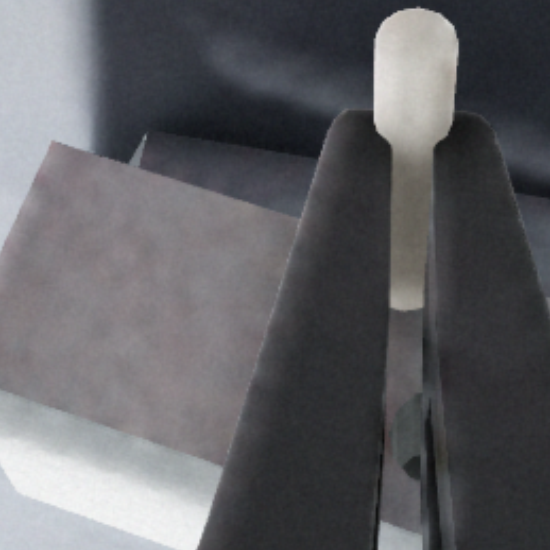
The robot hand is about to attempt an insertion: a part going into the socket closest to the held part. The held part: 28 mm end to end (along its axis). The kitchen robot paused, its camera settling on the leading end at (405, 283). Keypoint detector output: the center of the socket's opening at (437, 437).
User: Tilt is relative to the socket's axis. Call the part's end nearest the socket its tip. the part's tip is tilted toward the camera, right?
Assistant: yes
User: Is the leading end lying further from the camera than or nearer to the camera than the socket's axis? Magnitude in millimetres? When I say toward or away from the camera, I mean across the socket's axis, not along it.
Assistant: further, 3.5 mm
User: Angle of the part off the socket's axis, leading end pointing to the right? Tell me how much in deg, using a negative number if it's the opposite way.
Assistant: -1
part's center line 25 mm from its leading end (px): (415, 67)
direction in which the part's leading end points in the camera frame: [-0.01, 0.64, 0.77]
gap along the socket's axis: 22.5 mm
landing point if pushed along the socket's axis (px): (403, 389)
